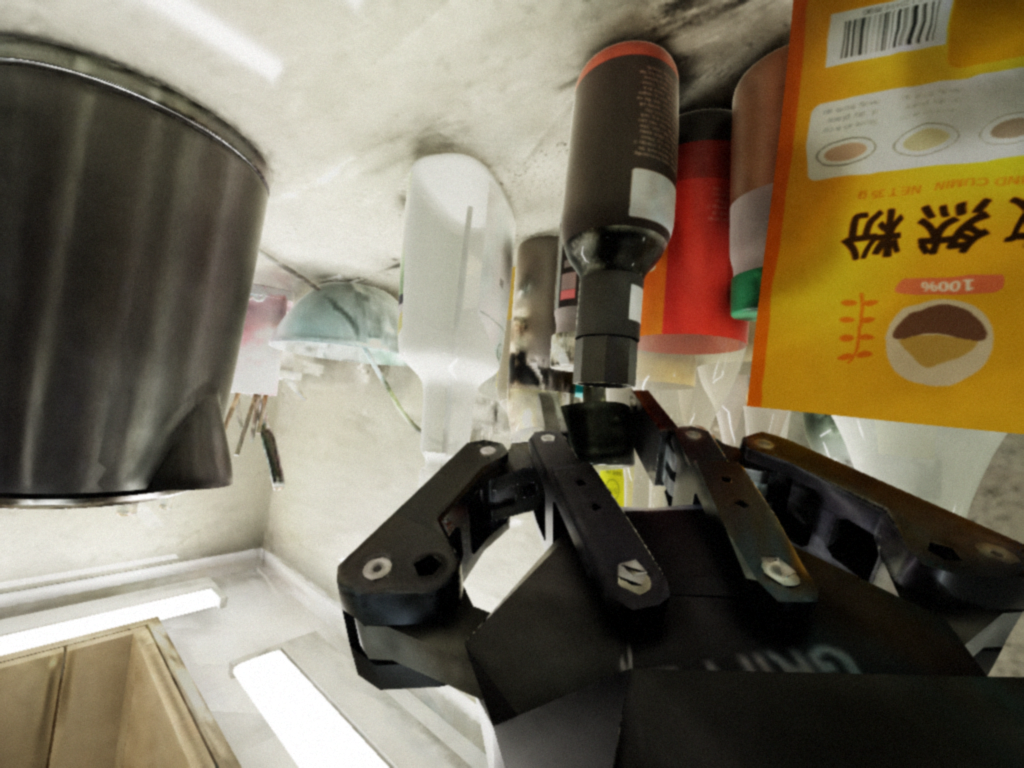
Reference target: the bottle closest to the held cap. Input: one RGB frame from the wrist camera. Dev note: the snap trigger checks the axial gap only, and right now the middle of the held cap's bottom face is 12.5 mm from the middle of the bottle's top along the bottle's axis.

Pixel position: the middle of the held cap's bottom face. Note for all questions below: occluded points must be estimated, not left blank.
[589, 410]
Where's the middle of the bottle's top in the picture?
[603, 385]
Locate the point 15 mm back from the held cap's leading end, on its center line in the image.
[592, 445]
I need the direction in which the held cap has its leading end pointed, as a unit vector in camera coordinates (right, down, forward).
[-0.03, -0.96, 0.27]
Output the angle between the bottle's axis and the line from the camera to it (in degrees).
85
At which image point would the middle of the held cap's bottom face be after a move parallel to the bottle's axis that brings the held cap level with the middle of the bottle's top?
[591, 380]
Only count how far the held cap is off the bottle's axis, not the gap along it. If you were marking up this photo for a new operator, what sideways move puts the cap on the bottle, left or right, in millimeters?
Right, 5.3 mm
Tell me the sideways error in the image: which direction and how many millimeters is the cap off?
Left, 5.3 mm
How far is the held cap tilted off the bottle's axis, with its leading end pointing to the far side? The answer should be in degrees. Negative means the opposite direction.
10
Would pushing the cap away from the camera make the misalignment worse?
No
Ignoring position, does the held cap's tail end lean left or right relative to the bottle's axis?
Right
